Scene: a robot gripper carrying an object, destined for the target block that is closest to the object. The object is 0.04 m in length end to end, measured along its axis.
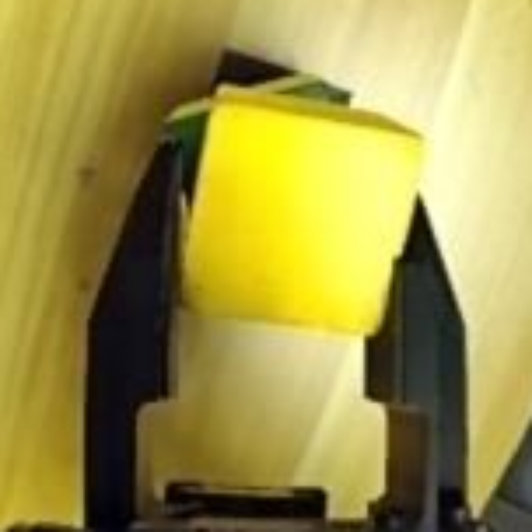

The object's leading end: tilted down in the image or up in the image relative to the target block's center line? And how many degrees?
up, 0.8°
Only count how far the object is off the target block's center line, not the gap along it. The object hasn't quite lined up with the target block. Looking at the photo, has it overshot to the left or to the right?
It has overshot to the right.
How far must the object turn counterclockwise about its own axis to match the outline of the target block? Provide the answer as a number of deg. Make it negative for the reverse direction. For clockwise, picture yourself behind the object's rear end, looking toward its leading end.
25.9
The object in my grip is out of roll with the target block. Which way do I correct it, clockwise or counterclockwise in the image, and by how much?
Counterclockwise, by 25.9°.
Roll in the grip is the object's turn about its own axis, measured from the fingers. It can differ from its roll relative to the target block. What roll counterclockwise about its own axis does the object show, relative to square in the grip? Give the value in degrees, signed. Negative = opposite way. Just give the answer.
-6.8
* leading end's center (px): [285, 179]
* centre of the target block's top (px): [266, 181]
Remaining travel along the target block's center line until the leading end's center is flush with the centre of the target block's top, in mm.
Unclear from nearly end-on: about 0 to 5 mm. A look from the side would help.
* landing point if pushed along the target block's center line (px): [285, 179]
